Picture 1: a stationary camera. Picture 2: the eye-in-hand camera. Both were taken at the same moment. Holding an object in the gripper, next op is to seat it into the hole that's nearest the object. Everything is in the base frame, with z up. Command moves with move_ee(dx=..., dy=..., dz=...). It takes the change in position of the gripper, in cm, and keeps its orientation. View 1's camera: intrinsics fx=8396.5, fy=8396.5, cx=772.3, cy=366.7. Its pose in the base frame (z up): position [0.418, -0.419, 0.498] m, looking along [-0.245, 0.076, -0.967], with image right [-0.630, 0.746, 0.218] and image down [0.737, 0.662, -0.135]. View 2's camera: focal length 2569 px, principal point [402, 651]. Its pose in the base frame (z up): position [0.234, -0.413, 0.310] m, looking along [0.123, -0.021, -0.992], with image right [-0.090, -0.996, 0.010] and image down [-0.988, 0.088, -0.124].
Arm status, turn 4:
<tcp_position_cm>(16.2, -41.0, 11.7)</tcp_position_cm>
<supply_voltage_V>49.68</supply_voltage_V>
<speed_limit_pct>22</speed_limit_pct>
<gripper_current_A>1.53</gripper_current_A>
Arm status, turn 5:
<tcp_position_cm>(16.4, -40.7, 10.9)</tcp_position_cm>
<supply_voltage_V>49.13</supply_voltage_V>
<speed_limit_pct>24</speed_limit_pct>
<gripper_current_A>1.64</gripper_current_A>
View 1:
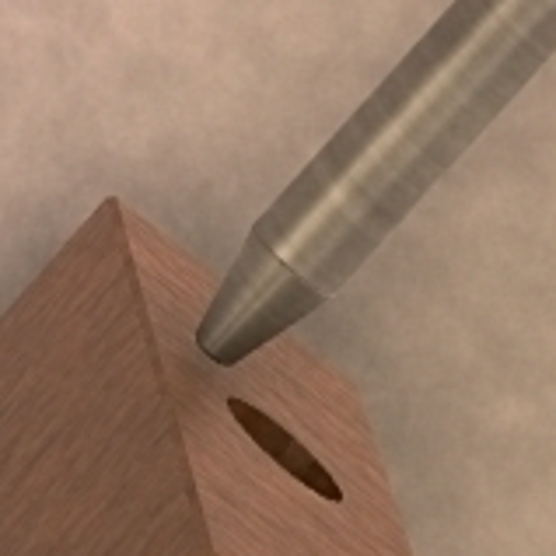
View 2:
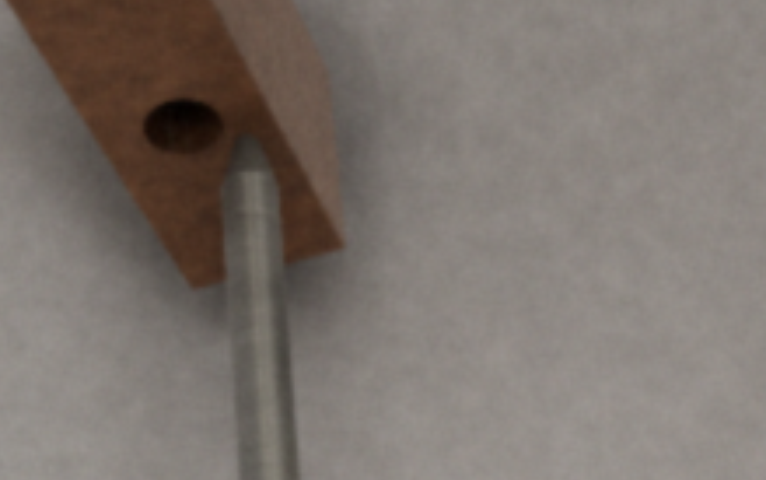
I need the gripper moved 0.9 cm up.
move_ee(dx=0.0, dy=0.0, dz=0.9)
